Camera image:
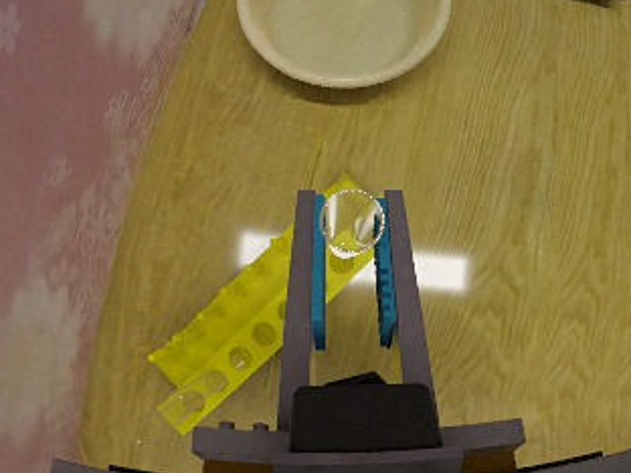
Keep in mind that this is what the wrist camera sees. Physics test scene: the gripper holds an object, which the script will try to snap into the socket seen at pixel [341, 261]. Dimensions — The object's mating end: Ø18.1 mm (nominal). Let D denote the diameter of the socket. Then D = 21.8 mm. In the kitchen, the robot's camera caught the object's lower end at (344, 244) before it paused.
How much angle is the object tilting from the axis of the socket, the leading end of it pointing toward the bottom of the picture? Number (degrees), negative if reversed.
0
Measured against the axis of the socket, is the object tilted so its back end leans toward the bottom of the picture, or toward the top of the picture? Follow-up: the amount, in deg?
0°
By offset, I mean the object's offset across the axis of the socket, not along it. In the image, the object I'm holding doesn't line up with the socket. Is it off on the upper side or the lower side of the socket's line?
upper
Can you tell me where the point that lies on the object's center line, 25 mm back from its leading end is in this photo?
(345, 242)
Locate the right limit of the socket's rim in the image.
(354, 261)
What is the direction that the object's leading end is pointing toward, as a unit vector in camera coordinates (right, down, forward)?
[-0.09, 0.19, 0.98]
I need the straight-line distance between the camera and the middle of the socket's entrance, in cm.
40.7 cm
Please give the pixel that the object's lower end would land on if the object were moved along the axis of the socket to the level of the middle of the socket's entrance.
(342, 248)
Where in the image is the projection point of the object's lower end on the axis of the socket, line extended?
(343, 261)
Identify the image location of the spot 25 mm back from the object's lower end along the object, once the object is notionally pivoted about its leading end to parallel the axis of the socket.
(345, 242)
